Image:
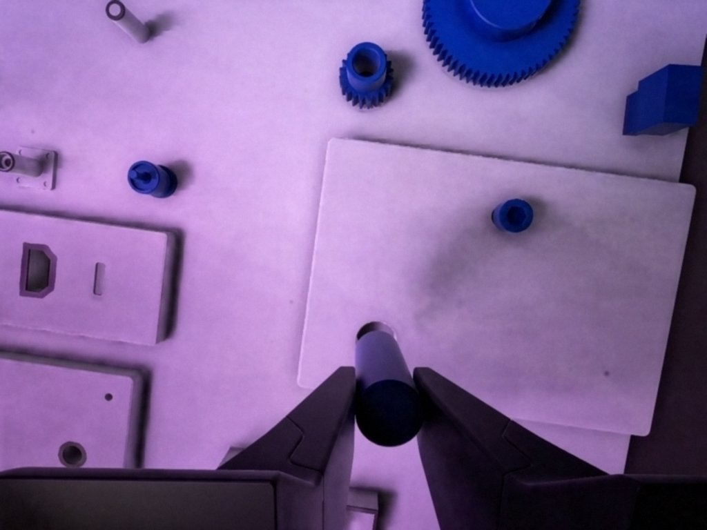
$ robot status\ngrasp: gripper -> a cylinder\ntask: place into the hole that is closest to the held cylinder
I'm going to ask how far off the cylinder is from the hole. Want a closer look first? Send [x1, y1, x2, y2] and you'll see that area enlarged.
[280, 250, 460, 430]
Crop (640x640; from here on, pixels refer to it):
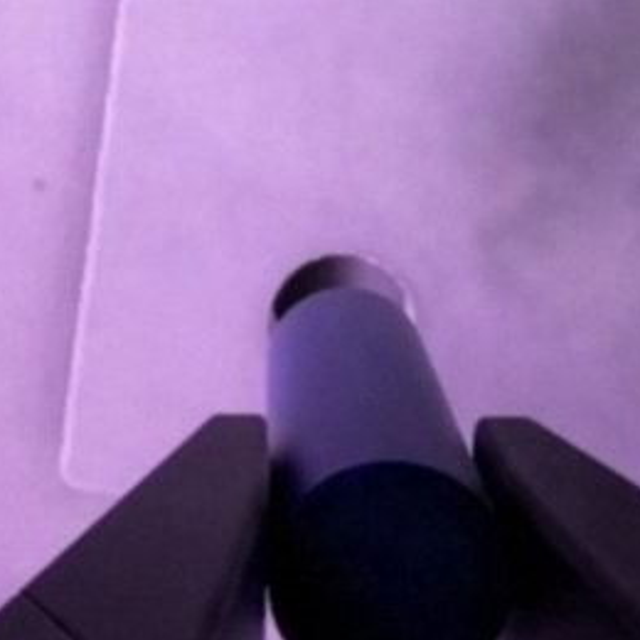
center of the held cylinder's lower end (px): (345, 365)
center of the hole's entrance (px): (341, 325)
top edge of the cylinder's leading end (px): (345, 285)
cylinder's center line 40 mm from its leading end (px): (377, 523)
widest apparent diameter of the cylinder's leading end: 161 px
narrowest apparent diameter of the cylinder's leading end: 157 px
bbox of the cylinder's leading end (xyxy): [265, 286, 425, 443]
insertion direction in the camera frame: [0.02, -0.06, 1.00]
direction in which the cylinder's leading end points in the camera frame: [0.00, -0.06, 1.00]
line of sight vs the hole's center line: 15°
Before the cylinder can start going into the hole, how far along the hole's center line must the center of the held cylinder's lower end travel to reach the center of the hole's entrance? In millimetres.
Unclear when looking along the axis: about 24 to 42 mm. A side view would settle it.
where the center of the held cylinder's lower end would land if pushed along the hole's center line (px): (337, 300)
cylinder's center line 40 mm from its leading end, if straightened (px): (365, 526)
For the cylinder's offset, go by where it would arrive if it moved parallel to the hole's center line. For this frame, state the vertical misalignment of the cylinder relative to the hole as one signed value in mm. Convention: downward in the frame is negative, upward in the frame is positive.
+3.0 mm
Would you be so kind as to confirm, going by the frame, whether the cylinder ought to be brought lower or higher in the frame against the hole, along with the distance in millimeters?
Lower, 3.0 mm
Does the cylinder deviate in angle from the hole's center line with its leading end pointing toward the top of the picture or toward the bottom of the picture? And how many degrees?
0°
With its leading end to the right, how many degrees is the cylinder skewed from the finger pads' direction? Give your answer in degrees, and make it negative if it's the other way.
0
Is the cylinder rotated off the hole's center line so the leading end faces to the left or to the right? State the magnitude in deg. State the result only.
left, 1°
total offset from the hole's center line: 3.0 mm
